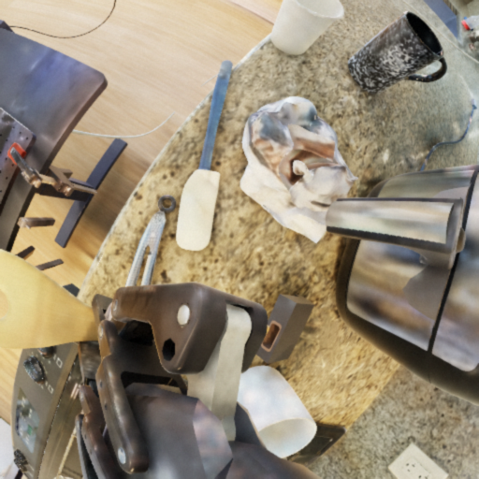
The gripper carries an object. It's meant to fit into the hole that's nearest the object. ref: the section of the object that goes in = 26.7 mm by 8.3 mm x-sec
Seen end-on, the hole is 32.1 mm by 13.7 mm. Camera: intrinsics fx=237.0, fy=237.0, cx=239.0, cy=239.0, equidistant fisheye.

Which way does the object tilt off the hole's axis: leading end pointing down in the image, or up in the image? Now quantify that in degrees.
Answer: down, 1°
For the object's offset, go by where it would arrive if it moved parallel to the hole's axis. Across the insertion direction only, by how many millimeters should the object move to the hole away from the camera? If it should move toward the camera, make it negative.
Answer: -2.6 mm
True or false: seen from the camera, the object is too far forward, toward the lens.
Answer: False
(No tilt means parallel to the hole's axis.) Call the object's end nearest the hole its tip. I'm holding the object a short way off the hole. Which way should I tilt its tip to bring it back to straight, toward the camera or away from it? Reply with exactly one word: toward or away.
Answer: toward
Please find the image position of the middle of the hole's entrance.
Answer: (270, 336)
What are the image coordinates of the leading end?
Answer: (264, 334)
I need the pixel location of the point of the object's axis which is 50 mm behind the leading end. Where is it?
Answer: (238, 334)
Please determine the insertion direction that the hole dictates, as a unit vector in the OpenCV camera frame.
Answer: [0.69, 0.26, 0.68]
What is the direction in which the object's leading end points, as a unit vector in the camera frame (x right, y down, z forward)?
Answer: [0.61, 0.30, 0.73]
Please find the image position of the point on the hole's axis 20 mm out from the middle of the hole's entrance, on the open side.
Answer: (260, 337)
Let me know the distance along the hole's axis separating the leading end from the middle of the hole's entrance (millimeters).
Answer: 9.9 mm
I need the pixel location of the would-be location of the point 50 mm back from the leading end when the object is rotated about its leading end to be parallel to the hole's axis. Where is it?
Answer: (234, 335)
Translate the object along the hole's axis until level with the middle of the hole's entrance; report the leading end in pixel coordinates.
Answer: (269, 333)
